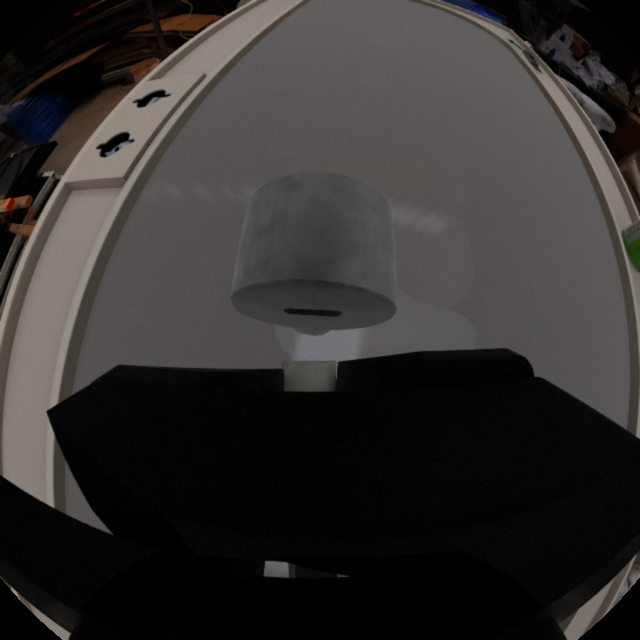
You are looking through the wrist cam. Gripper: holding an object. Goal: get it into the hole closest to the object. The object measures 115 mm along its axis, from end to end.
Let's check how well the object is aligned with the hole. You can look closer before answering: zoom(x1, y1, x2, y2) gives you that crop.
zoom(240, 300, 360, 420)
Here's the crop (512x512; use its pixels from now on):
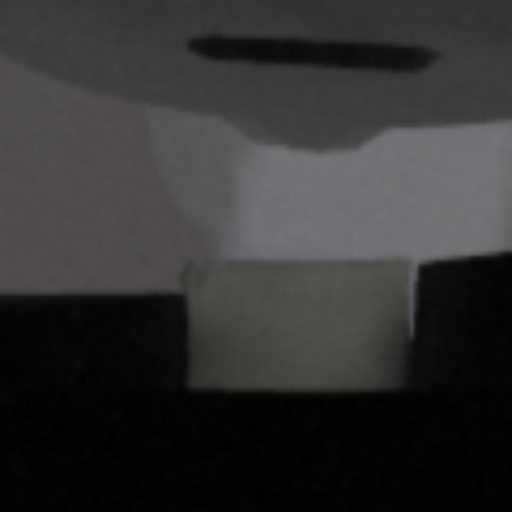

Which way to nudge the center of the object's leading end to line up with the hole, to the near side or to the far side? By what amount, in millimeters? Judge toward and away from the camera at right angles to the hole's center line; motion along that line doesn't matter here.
Near side, 0.5 mm

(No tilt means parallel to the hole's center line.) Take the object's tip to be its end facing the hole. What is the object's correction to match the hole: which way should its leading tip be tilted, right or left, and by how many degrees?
Right, 4 degrees

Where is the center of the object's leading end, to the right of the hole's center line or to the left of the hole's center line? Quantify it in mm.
Left, 0.3 mm

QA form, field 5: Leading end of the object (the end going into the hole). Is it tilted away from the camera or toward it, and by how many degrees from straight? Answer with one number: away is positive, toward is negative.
13°

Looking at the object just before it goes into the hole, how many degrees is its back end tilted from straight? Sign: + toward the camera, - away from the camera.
+13°
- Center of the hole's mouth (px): [312, 53]
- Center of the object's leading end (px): [296, 257]
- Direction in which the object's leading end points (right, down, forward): [-0.02, -0.89, 0.45]
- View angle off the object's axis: 72°
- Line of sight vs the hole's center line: 74°
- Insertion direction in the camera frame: [0.06, -0.97, 0.24]
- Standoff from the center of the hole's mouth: 20.4 mm
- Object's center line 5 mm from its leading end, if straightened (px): [293, 309]
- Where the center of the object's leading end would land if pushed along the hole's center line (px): [309, 54]
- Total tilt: 13°
